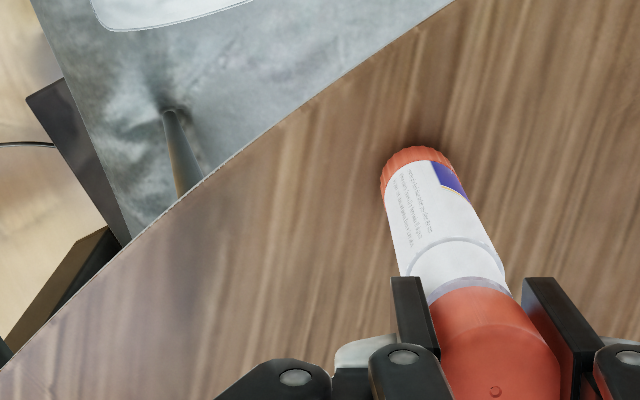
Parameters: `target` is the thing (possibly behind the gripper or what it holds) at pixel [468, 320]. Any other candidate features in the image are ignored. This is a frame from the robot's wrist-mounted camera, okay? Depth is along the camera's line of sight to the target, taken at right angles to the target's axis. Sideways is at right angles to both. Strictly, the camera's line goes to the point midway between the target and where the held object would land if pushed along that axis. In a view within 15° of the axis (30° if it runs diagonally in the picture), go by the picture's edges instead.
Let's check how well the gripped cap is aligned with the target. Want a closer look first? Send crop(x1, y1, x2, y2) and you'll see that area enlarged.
crop(370, 180, 590, 400)
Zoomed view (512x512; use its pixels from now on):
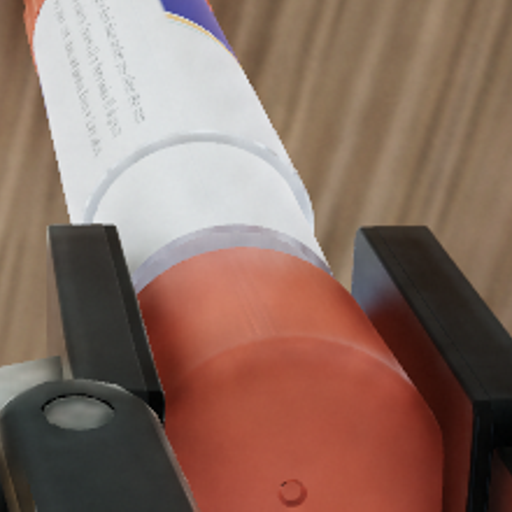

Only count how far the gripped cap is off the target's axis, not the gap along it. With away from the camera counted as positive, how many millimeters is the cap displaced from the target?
2.9 mm

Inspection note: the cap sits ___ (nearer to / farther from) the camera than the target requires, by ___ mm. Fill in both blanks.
Farther from, 2.9 mm

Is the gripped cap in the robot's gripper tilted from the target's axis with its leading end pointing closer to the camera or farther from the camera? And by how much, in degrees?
11.1° farther

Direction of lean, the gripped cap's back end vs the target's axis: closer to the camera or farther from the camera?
closer

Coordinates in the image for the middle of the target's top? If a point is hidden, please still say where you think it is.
(228, 328)

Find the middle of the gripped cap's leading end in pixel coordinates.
(241, 378)

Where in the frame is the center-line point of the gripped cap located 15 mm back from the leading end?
(268, 440)

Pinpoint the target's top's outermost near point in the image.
(192, 230)

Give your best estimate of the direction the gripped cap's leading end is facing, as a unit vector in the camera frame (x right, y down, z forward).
[0.05, -0.17, 0.98]

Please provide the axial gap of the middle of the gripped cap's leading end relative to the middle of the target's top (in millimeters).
4.7

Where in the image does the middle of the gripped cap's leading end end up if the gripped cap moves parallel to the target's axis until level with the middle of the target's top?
(231, 353)

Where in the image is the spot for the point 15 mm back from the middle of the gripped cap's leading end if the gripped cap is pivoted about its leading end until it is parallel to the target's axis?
(274, 469)
